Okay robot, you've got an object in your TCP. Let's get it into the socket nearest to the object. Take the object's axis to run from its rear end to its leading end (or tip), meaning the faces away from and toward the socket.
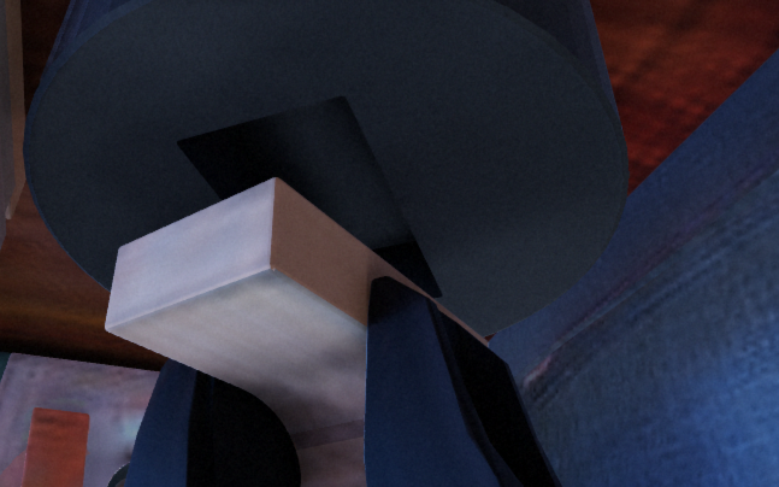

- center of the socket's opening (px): [327, 229]
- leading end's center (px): [325, 298]
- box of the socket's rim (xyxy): [174, 94, 443, 318]
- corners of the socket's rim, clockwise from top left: [174, 141], [344, 94], [443, 296], [316, 318]
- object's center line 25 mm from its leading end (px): [322, 450]
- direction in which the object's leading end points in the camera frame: [0.00, -0.88, 0.47]
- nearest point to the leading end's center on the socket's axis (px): [321, 334]
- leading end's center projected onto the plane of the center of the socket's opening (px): [331, 188]
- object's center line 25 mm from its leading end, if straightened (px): [317, 445]
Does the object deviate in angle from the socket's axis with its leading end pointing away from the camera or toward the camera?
toward
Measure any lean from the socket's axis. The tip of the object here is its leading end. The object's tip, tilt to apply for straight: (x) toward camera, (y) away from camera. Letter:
y
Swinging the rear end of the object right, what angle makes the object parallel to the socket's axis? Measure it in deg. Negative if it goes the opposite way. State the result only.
-2
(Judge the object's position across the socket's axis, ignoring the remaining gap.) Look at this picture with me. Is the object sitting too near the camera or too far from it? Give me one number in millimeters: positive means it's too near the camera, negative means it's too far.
+12 mm
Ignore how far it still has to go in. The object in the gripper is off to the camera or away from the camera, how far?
To the camera, 12 mm.
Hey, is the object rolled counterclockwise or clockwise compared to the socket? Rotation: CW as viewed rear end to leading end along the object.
counterclockwise
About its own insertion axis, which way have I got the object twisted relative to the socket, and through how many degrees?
Counterclockwise, through 14 degrees.
